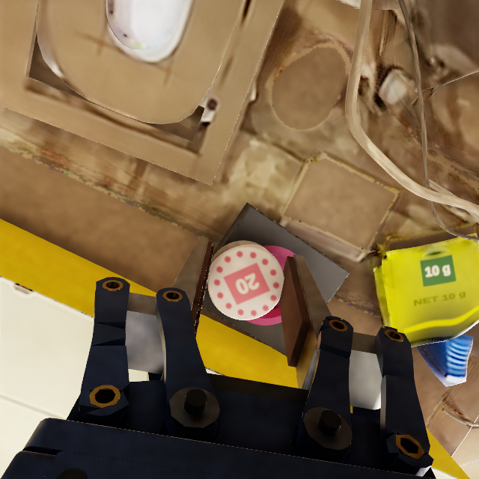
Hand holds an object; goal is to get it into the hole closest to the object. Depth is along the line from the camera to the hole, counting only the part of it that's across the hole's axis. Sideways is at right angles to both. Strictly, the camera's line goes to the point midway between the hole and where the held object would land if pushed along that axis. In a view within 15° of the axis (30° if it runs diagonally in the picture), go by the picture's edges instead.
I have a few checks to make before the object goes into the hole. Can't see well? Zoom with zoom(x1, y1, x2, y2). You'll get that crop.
zoom(140, 180, 330, 370)
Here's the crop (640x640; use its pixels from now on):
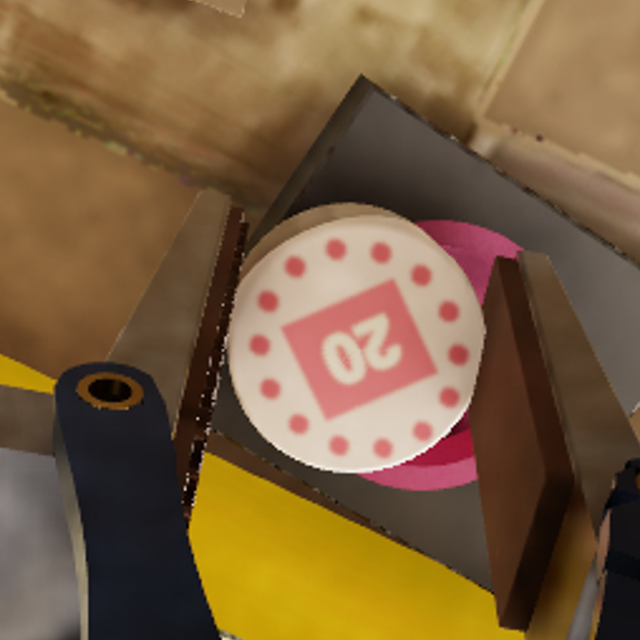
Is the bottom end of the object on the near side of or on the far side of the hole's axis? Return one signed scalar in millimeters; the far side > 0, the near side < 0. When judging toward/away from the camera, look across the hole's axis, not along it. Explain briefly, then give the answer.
Leading end at x=345, y=320, hole at x=431, y=358
Gap along the axis ≈ 9.1 mm
Pushed straight in, it lands at x=337, y=302
Its miss has a component of 92.5 px to the near side
Scale that way ≈ 6.08 px/mm
Offset = 92.5 / 6.08 = 15.2 mm
So: -15.2
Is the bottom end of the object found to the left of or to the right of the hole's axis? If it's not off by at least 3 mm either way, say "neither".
Left
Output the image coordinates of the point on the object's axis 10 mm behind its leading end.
x=354, y=338
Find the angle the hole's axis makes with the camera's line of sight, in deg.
23
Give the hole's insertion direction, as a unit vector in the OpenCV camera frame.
[-0.12, -0.22, 0.97]
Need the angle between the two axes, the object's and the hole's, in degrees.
3
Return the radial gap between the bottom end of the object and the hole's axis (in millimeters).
17.8
